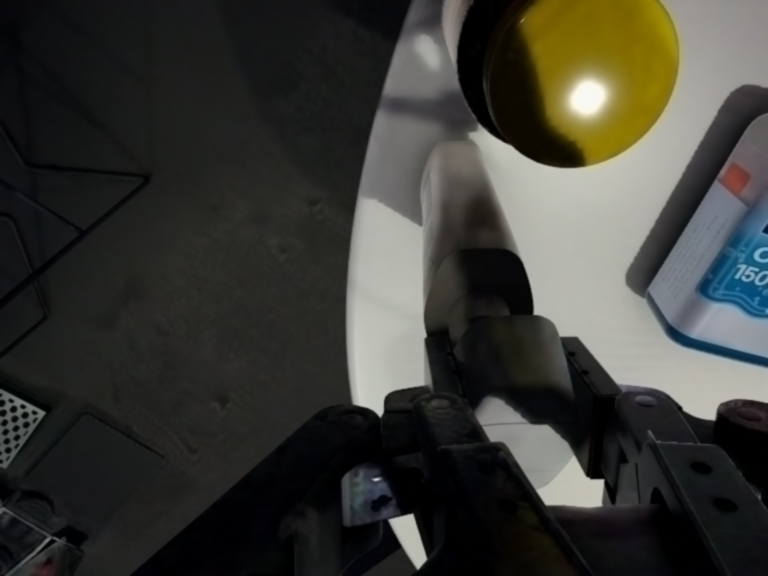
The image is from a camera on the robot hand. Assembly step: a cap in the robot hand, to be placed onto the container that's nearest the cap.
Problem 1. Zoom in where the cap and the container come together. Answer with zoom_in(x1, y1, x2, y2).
zoom_in(340, 270, 570, 500)
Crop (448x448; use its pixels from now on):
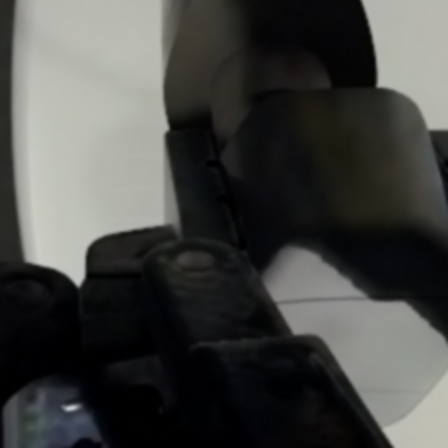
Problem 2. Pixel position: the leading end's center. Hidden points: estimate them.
(319, 201)
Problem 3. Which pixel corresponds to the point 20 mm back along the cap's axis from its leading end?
(345, 326)
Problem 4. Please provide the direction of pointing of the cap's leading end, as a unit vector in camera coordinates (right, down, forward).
[-0.01, -0.68, 0.73]
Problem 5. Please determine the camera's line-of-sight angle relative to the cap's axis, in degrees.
52 degrees
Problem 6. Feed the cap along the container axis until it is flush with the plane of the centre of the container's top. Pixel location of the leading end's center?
(312, 172)
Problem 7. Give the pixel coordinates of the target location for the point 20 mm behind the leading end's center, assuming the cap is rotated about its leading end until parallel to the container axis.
(341, 306)
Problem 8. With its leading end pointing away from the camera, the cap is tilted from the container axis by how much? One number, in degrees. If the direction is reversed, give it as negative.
-11
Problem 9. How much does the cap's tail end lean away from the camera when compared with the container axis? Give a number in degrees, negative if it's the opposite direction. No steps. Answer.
11
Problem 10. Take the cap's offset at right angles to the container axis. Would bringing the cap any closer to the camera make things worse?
No
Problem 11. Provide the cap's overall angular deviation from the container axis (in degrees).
11 degrees
